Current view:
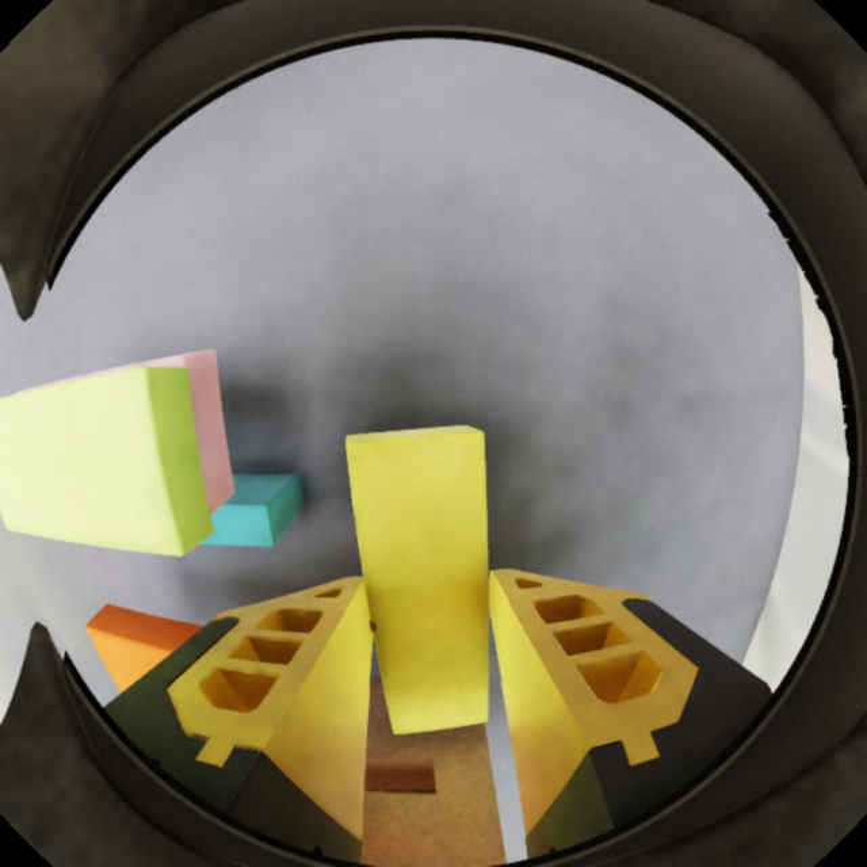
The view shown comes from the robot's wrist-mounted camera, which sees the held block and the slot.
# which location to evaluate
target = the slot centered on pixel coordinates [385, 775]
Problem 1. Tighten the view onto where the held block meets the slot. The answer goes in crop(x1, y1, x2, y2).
crop(240, 387, 720, 867)
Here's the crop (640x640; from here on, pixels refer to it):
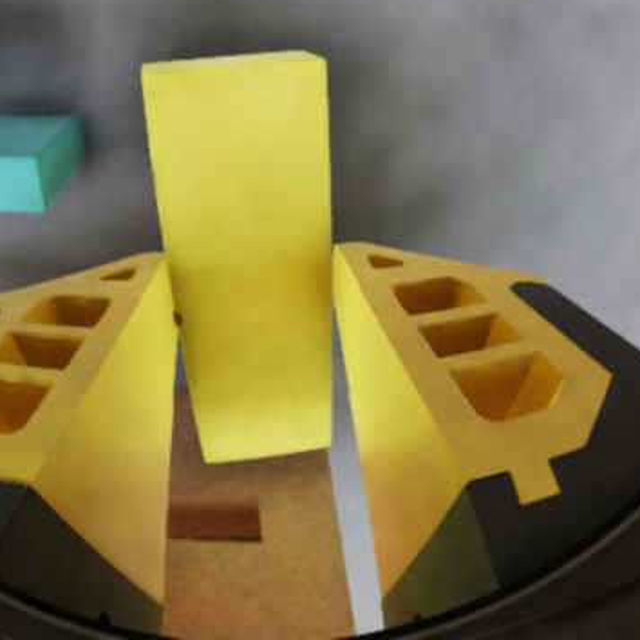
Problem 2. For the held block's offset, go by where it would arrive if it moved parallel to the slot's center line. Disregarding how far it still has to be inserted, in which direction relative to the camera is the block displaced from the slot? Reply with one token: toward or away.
away
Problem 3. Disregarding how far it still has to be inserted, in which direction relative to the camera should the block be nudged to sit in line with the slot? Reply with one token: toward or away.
toward
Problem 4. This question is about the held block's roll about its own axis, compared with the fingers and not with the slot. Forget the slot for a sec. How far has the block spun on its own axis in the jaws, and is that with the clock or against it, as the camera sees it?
9 degrees against the clock
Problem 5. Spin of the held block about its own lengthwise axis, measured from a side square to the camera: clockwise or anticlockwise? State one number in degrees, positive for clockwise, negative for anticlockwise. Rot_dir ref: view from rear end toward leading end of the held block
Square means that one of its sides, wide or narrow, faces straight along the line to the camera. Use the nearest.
-6
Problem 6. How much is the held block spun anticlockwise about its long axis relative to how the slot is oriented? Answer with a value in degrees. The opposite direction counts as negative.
9
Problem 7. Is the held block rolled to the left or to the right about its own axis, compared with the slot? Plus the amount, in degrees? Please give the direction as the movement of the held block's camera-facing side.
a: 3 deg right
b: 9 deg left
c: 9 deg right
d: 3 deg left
c
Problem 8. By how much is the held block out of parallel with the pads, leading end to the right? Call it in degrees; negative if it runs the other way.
0
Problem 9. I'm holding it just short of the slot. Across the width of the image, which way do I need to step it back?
To the left.
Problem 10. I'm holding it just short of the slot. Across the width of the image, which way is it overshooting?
To the right.
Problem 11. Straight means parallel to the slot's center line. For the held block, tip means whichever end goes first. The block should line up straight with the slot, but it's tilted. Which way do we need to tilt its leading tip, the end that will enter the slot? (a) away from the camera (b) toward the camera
a
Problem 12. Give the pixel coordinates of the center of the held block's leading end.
x=264, y=442
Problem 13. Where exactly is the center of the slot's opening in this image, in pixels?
x=194, y=518
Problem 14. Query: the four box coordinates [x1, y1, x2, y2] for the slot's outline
[128, 493, 261, 541]
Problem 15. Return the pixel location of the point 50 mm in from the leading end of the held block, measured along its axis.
x=248, y=280
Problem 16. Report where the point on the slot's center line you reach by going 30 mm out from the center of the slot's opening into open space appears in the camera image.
x=176, y=454
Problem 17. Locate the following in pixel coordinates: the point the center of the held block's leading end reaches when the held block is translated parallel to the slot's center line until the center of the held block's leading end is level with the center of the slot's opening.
x=266, y=476
